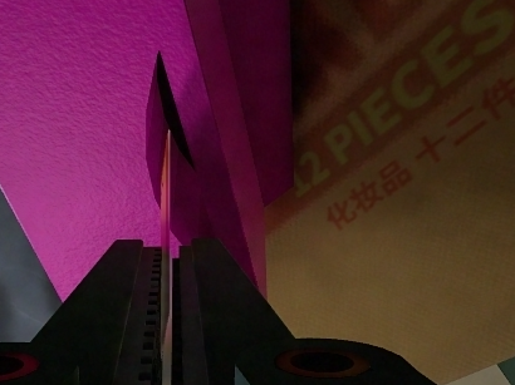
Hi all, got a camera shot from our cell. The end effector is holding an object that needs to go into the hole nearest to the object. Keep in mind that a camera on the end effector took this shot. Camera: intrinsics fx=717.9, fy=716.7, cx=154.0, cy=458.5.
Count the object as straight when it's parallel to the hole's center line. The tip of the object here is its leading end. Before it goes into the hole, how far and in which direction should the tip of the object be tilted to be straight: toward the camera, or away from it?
4° toward the camera
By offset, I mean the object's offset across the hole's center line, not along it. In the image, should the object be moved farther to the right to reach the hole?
No
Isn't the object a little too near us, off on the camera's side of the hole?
No
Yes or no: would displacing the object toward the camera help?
Yes
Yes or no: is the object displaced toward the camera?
No
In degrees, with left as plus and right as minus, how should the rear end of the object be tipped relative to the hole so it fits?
+3°
